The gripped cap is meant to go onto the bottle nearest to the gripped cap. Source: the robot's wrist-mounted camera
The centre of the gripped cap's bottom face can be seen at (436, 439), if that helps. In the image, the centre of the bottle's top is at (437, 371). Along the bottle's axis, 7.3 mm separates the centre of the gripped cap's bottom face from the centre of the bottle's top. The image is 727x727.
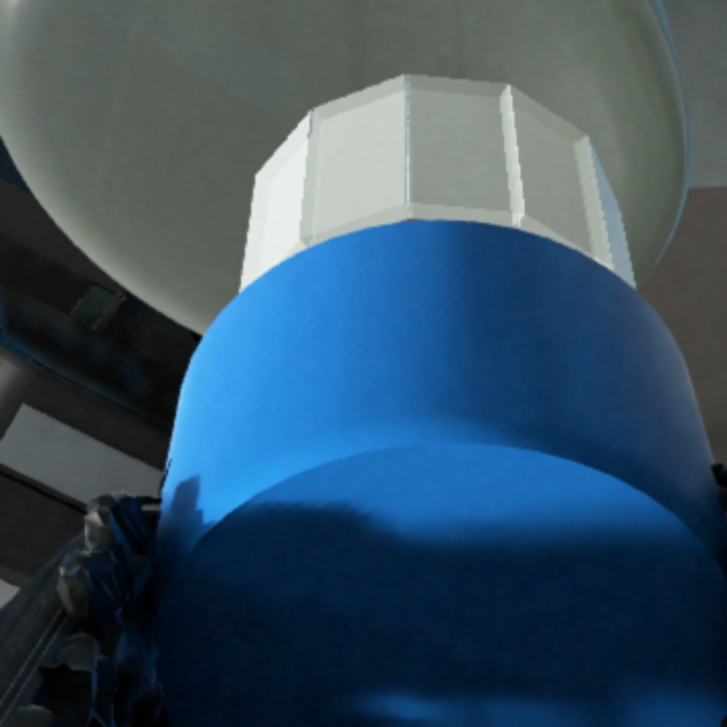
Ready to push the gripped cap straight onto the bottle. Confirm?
No. Swing the gripped cap's rear end 5° farther from the camera, pivoting on its leading end. Then slide it straight on.
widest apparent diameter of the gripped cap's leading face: 519 px
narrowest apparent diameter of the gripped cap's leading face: 403 px
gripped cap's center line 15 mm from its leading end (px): (443, 592)
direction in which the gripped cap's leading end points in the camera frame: [-0.01, -0.49, 0.87]
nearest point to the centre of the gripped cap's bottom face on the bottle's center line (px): (439, 438)
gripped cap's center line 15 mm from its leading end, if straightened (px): (441, 606)
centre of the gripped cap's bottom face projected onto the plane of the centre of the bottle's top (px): (434, 371)
